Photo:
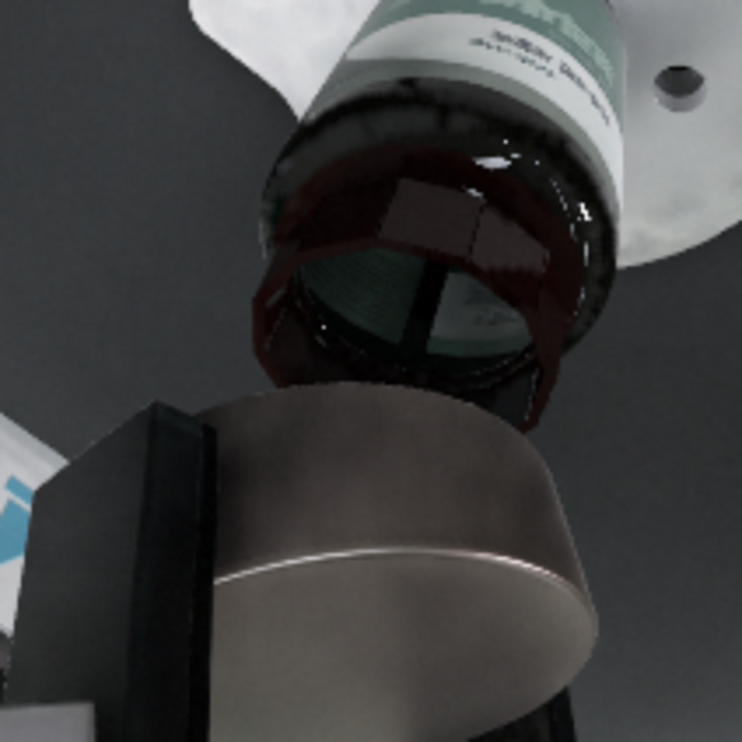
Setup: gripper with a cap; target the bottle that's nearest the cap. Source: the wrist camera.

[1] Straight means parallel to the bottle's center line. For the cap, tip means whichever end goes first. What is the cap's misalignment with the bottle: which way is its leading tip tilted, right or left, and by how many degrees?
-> Left, 21 degrees
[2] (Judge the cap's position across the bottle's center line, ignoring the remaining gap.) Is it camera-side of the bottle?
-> Yes.
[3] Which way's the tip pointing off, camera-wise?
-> Away from the camera.
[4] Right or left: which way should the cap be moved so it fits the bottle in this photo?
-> right
